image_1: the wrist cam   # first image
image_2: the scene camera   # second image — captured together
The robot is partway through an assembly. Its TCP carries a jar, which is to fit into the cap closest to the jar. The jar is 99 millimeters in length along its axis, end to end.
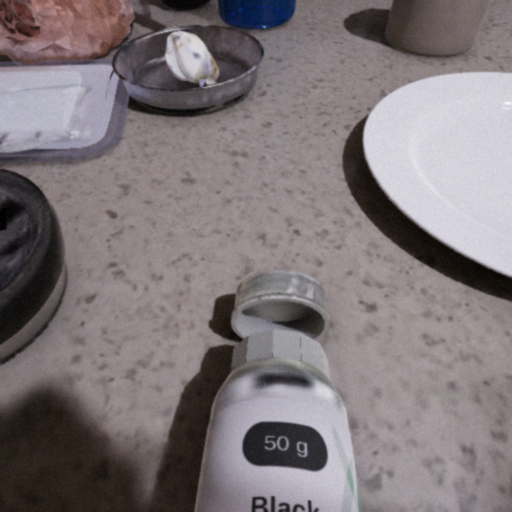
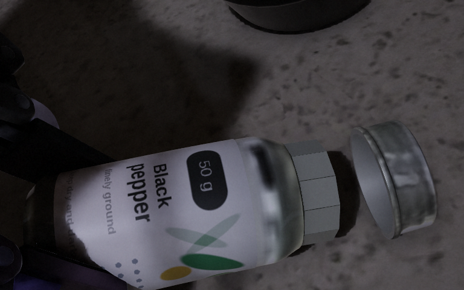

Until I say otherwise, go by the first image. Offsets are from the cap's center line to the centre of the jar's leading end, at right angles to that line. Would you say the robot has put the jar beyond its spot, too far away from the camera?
No
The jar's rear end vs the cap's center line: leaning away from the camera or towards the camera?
Towards
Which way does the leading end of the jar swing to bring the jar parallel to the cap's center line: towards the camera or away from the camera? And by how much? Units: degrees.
11.7° towards
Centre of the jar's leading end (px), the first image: [278, 361]
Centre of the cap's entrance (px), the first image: [279, 325]
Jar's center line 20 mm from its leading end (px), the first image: [278, 410]
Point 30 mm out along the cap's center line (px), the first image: [280, 394]
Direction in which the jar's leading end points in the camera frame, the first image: [0.05, -0.59, 0.80]
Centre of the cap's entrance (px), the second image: [371, 182]
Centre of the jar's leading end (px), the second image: [320, 189]
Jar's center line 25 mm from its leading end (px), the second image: [252, 200]
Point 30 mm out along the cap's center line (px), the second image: [293, 205]
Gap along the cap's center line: 19.2 mm
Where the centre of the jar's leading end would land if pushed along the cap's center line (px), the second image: [371, 174]
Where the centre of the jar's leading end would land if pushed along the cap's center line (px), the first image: [278, 318]
